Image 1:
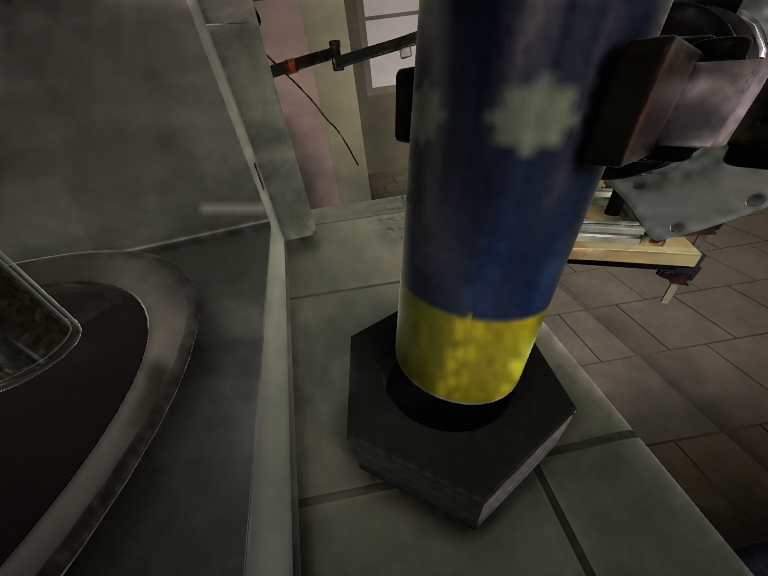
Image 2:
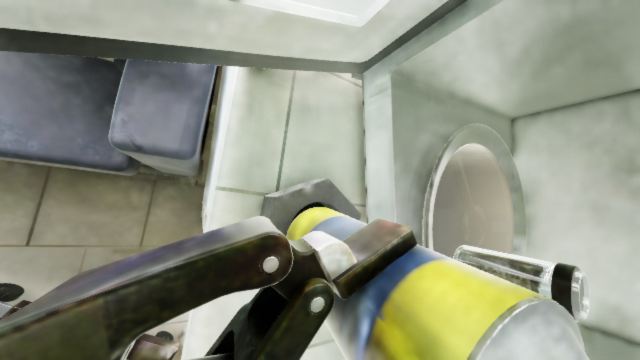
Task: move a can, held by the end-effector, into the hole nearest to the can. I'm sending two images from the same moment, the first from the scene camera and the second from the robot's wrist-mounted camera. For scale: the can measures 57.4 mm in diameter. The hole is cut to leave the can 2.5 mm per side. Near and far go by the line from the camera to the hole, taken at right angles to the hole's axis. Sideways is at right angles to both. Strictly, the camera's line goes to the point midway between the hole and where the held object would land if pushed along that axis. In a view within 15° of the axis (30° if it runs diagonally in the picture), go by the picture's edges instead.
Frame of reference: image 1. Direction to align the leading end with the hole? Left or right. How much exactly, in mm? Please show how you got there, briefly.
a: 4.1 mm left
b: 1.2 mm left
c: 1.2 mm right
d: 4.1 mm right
Leading end at (455, 353), hole at (445, 366)
Gap along the axis ≈ 6.0 mm
Pushed straight in, it lands at (454, 361)
Its miss has a component of 8.7 px right
Scale that way ≈ 2.11 px/mm
Offset = 8.7 / 2.11 = 4.1 mm
Answer: a

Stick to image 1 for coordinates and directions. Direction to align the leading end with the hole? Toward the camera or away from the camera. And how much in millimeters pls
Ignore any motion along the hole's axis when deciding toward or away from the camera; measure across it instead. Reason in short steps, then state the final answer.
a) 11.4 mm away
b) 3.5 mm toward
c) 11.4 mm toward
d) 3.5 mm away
Image 1: leading end at (455, 353), hole at (445, 366)
Image 2: leading end at (317, 239), hole at (319, 235)
Let g be the gap along the axis, d the offset away from image 1's camera, and s the offset to the right in image 1
s ≈ 4.1 mm
In image 1 it looks 6.3 mm out along the axis: 0.59 g + 0.81 d - 0.02 s = 6.3
In image 2 it looks 3.1 mm across the axis (down is positive): 1.0 d - 0.09 s = 3.1
Solving: g = 6.1 mm, d = 3.5 mm
Answer: b

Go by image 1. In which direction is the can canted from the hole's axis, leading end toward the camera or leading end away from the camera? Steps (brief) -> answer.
If it were straight, the can would be seen about 39° from end-on
It's seen about 48° from end-on
Its tail end leans 48 - 39 = 9° away from the camera, so its leading end points toward the camera
Answer: toward

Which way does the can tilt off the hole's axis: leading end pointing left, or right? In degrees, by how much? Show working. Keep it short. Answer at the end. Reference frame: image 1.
Leading end at (455, 353)
50 mm back along its center line: (475, 258)
If it were straight, that would be at (461, 267)
The difference has a component of 14.3 px right
At about 2.77 px/mm, that's 14.3 / 2.77 = 5.2 mm
Its tail end leans asin(5.2 / 50) = 6° that way, so its leading end points left
Answer: left, 6 deg
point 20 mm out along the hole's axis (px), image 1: (446, 338)
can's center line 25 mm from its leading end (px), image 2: (328, 248)
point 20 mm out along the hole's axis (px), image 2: (331, 240)
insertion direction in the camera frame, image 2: [-0.51, 0.05, 0.86]
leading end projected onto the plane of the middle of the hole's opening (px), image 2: (314, 237)
